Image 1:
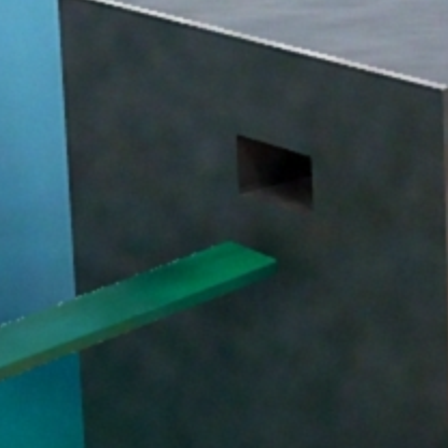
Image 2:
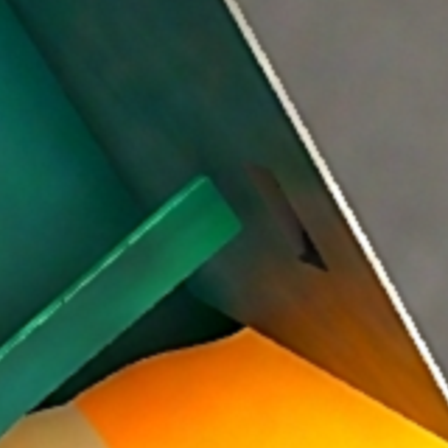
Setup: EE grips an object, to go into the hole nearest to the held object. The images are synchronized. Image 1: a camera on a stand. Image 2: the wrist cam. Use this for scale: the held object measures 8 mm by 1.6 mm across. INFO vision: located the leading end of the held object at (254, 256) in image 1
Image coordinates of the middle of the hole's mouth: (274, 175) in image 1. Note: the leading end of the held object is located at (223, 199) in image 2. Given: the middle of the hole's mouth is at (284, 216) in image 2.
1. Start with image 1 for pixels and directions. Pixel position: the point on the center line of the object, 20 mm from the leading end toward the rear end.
(117, 308)

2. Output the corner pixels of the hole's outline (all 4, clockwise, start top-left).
(235, 133), (311, 156), (313, 218), (238, 193)

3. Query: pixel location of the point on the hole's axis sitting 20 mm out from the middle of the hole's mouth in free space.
(125, 213)

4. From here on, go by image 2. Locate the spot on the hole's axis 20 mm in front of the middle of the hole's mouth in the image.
(126, 334)

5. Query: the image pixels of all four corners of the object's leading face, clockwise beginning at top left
(201, 171), (207, 175), (245, 227), (238, 223)

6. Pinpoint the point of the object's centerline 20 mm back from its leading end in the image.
(82, 321)

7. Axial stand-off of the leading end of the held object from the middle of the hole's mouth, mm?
1.9 mm

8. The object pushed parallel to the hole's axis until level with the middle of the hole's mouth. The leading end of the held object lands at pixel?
(237, 189)

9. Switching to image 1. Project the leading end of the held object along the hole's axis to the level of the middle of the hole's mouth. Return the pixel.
(267, 253)

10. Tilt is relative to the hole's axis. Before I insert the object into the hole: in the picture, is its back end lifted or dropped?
Dropped

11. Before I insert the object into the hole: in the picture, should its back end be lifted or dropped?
Lifted

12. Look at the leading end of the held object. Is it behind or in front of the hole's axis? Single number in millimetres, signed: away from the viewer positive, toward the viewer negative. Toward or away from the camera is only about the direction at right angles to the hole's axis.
5.0

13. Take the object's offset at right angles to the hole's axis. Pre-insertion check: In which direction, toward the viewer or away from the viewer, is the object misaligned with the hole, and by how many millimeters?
Away from the viewer, 5.0 mm

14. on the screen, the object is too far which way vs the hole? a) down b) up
a

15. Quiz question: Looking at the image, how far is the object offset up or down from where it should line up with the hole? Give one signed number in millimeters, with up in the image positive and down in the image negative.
-8.1 mm

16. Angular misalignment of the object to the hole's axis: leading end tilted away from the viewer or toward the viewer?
Away

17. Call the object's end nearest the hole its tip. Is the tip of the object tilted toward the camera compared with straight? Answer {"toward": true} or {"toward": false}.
{"toward": false}

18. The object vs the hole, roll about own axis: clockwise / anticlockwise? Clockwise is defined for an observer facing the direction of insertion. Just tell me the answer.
Clockwise

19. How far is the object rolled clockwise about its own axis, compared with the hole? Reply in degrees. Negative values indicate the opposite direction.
4.8
